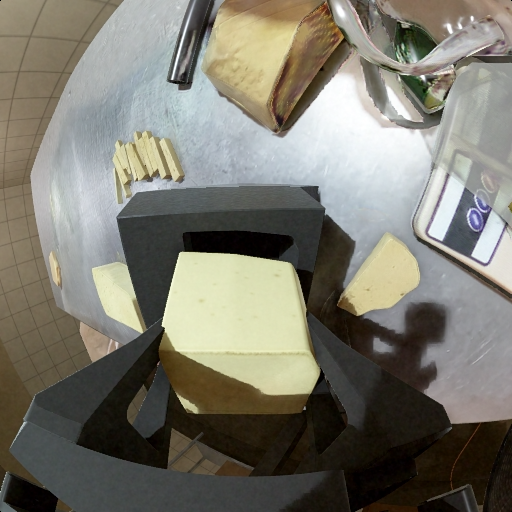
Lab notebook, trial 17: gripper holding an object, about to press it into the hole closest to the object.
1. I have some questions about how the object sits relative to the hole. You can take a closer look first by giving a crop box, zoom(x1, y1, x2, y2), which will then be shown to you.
zoom(60, 160, 310, 410)
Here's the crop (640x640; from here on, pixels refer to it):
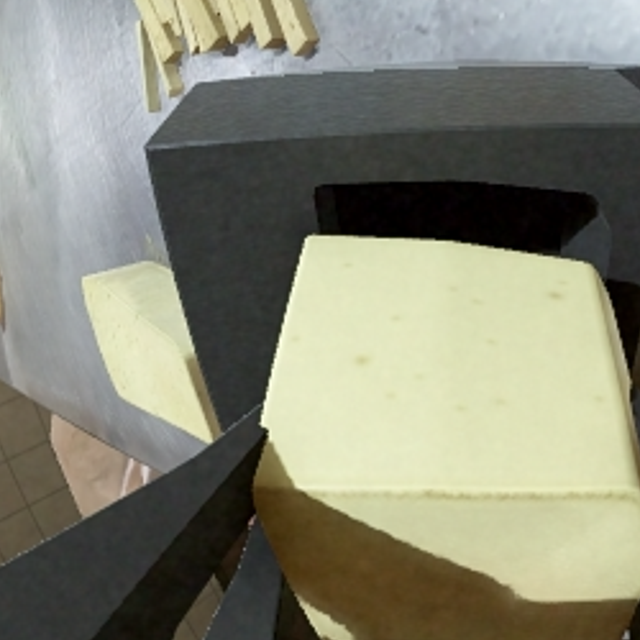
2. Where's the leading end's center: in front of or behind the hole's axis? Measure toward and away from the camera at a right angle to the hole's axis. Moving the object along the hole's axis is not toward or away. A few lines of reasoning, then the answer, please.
Leading end at (462, 337), hole at (470, 282)
Gap along the axis ≈ 9.5 mm
Pushed straight in, it lands at (456, 311)
Its miss has a component of 25.2 px away from the viewer
Scale that way ≈ 3.63 px/mm
Offset = 25.2 / 3.63 = 6.9 mm
=> behind
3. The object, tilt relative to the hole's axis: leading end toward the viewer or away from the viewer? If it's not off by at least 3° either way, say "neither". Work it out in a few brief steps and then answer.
If it were straight, the object would be seen about 40° from end-on
It's seen about 38° from end-on
Its back end leans 40 - 38 = 2° toward the viewer, so its leading end points away from the viewer
=> neither
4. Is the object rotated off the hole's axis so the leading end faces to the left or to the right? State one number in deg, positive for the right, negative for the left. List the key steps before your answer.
Leading end at (462, 337)
50 mm back along its center line: (455, 534)
If it were straight, that would be at (506, 534)
The difference has a component of 49.3 px to the left
At about 6.41 px/mm, that's 49.3 / 6.41 = 7.7 mm
Its back end leans asin(7.7 / 50) = 9° that way, so its leading end points to the right
=> +9
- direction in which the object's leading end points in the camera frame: [-0.02, -0.50, 0.87]
